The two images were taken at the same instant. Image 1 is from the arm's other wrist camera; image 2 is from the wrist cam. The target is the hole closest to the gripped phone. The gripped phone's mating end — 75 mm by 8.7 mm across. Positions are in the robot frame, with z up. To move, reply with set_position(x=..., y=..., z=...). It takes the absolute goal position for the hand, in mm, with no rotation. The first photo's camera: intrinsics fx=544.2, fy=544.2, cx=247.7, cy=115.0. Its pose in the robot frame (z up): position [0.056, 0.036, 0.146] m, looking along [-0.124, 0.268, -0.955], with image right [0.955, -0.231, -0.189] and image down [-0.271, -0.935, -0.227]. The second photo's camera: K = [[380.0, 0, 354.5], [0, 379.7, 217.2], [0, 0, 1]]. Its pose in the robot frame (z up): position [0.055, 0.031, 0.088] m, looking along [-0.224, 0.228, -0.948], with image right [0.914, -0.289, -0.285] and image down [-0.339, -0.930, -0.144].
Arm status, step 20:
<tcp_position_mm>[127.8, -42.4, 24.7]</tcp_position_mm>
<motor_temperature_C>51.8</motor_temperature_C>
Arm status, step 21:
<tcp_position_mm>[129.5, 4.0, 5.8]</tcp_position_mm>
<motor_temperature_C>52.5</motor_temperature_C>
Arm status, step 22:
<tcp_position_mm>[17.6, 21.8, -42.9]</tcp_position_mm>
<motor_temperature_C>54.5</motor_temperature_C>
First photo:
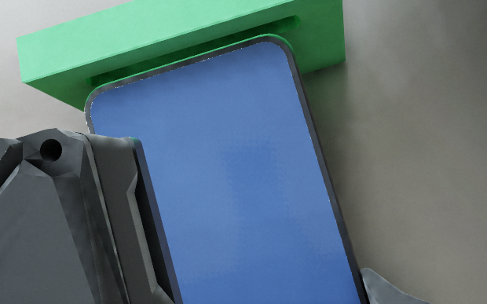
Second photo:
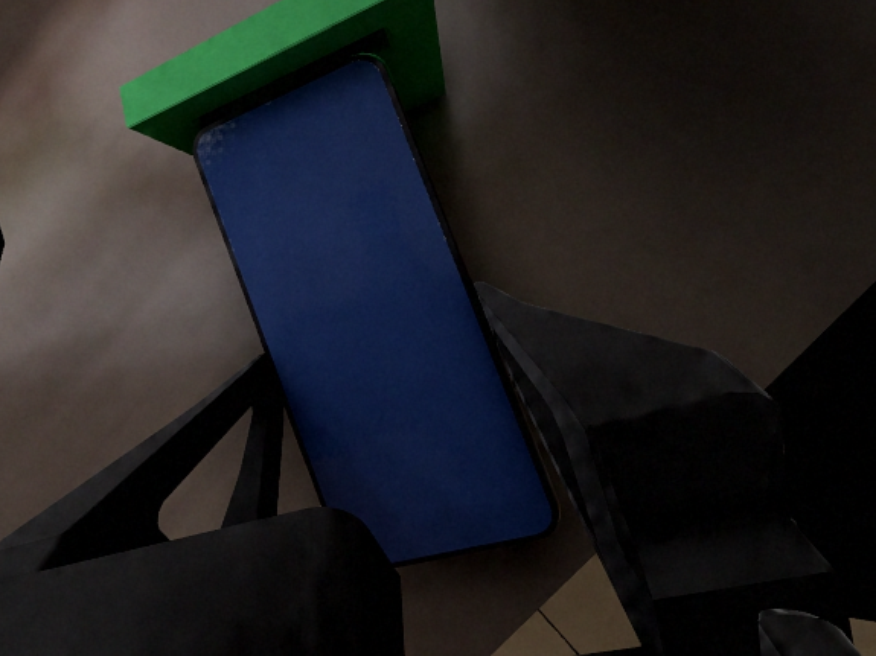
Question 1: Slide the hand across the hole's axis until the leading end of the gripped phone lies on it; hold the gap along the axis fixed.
set_position(x=21.3, y=21.8, z=-43.5)
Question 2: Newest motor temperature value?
54.5 C
